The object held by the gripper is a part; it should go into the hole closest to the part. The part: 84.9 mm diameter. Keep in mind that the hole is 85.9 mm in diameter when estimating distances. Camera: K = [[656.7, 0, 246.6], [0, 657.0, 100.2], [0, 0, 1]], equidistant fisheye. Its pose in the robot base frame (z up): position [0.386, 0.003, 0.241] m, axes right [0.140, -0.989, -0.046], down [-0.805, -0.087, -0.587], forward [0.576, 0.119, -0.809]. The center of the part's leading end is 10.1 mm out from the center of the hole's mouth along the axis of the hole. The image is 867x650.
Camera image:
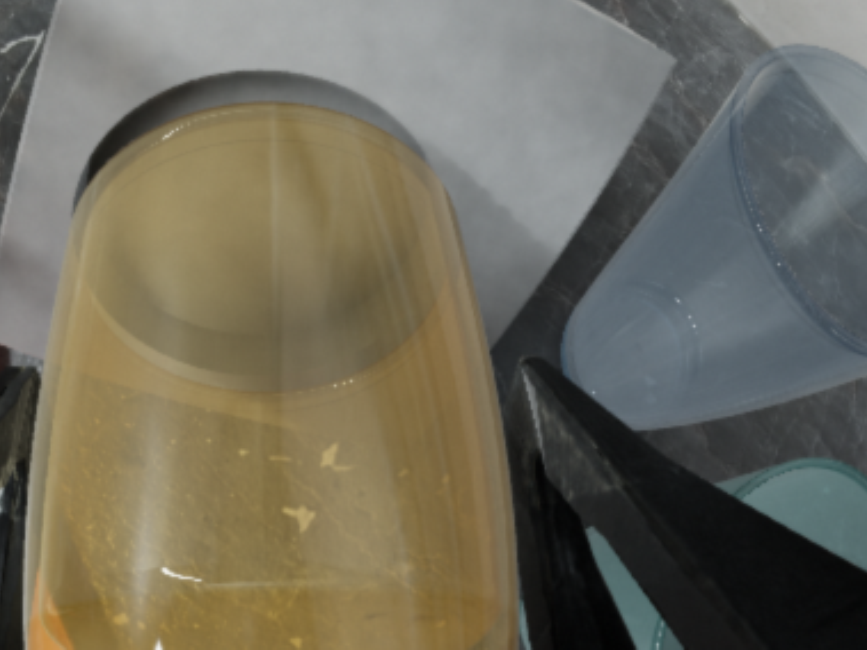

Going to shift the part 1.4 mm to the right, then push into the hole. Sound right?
Not yet. That move goes the wrong way. Swing the part's back end 3 degrees toward the viewer, pivoting on its leading end. Shift the part 1.4 mm to the left. Then guide it straight in.
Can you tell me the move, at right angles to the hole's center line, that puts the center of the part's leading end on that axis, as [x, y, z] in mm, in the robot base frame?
[-0.1, 1.3, 0.2]
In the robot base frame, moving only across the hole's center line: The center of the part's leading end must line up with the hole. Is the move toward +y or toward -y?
+y
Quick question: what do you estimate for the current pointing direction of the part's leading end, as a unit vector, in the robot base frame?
[0.88, 0.14, -0.46]
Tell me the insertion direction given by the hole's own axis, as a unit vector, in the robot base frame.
[0.85, 0.13, -0.51]
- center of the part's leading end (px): (264, 276)
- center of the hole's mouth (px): (258, 247)
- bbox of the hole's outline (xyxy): [71, 71, 444, 374]
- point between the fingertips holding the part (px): (268, 407)
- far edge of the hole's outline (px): (260, 375)
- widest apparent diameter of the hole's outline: 373 px
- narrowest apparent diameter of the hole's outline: 303 px
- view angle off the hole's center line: 36 degrees
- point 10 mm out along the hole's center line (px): (258, 275)
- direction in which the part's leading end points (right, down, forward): [0.00, -0.45, 0.89]
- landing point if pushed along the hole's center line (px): (264, 248)
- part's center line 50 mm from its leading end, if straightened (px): (268, 469)
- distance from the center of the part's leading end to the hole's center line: 1.4 mm
